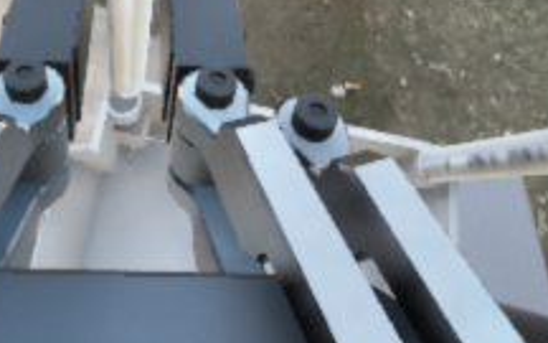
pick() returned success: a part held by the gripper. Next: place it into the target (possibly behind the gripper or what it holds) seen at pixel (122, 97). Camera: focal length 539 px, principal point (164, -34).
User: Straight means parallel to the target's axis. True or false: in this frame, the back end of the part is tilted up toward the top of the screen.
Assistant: True
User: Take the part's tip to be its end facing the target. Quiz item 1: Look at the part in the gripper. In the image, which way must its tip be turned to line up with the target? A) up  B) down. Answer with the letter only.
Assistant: A
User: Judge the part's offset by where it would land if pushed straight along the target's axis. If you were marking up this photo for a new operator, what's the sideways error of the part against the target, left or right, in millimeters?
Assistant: Right, 2.5 mm
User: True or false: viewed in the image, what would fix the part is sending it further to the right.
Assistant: False
